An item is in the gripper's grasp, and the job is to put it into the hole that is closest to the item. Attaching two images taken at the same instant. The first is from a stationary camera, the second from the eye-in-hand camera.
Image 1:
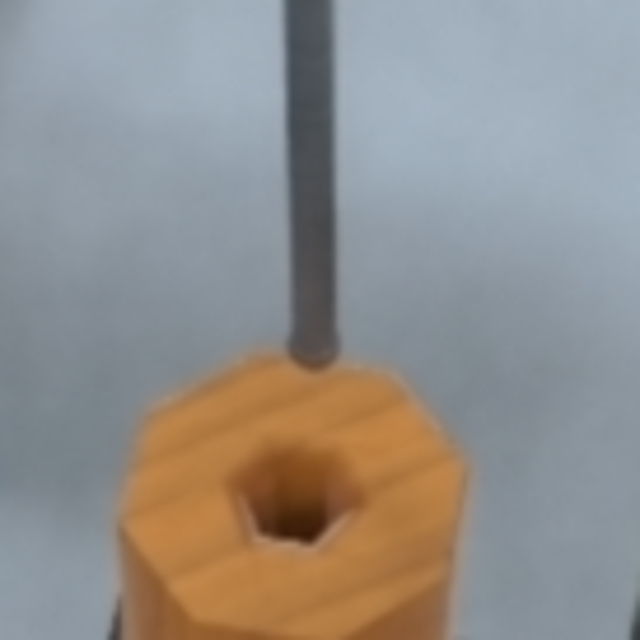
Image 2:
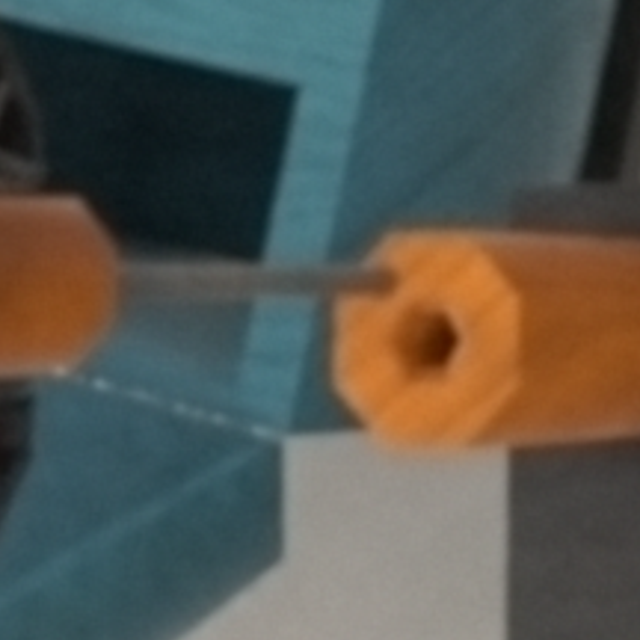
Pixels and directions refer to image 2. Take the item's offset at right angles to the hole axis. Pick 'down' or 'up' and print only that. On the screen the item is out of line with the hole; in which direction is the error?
up
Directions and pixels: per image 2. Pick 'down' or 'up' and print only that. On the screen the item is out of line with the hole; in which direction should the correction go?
down
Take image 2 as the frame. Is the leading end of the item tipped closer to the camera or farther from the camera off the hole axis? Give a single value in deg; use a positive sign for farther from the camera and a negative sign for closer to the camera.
-1.4
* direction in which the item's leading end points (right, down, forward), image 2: [0.40, 0.08, 0.92]
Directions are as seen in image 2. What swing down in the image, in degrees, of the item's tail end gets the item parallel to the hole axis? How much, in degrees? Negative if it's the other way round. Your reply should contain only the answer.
-0.8
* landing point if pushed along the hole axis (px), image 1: (312, 418)
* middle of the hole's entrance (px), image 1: (294, 491)
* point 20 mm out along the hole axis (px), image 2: (309, 342)
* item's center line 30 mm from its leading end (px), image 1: (309, 52)
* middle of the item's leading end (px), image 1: (314, 360)
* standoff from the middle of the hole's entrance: 6.5 mm
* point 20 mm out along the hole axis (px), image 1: (298, 306)
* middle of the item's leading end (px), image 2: (391, 281)
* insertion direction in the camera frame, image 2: [0.37, 0.09, 0.92]
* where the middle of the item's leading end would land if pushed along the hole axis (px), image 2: (427, 281)
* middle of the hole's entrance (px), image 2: (425, 340)
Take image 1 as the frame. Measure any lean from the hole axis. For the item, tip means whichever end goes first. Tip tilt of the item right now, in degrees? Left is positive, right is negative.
-1.5°
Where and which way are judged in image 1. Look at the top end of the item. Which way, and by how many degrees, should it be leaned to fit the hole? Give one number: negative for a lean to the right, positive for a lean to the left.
-1.5°
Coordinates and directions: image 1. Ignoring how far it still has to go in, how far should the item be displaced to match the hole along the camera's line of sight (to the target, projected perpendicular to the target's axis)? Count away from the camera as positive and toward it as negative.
-5.9 mm
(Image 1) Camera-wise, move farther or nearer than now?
Nearer
